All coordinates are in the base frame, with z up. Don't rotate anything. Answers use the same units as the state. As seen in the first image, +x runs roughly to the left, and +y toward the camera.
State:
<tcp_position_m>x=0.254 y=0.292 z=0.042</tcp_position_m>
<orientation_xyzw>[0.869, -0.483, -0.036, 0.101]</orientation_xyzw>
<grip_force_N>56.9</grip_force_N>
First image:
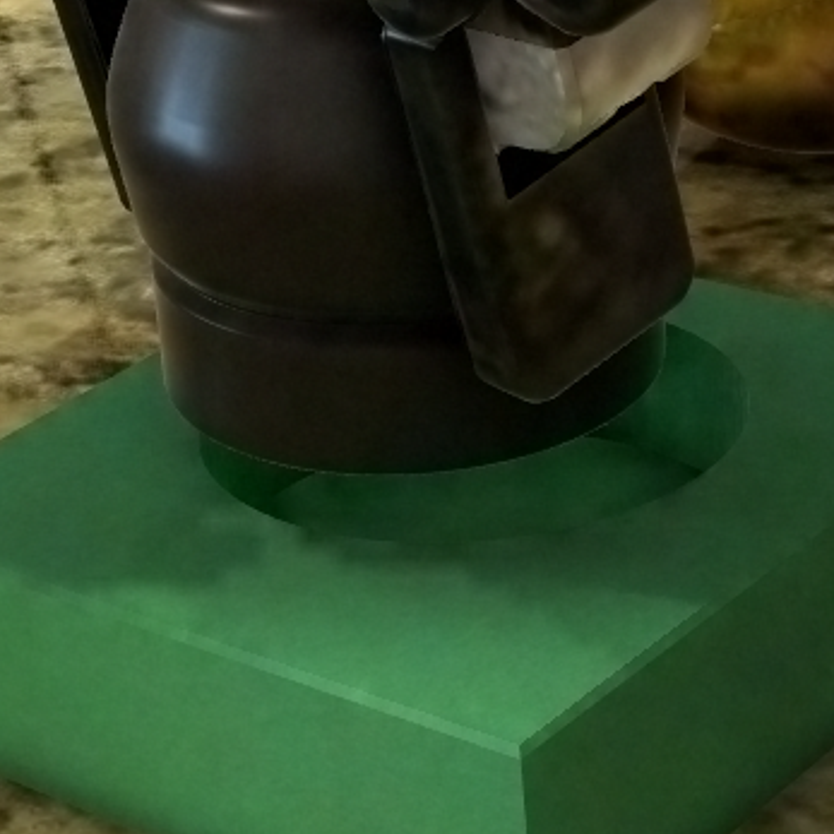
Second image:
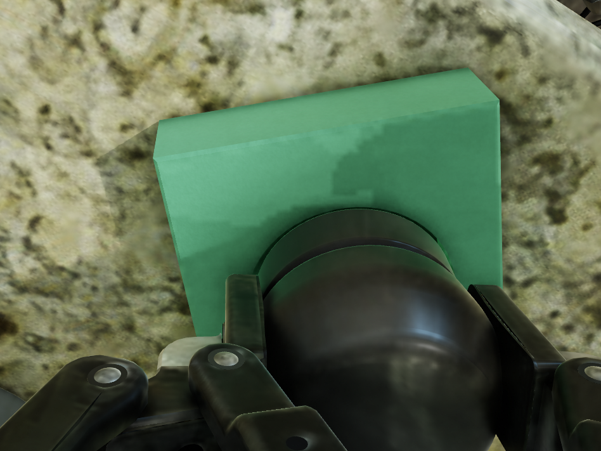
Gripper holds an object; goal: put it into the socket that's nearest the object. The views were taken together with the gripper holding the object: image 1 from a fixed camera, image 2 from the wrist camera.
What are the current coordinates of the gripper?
x=0.254 y=0.292 z=0.042
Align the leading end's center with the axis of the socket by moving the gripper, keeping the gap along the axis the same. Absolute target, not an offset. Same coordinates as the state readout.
x=0.248 y=0.286 z=0.042
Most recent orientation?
[0.869, -0.483, -0.036, 0.101]
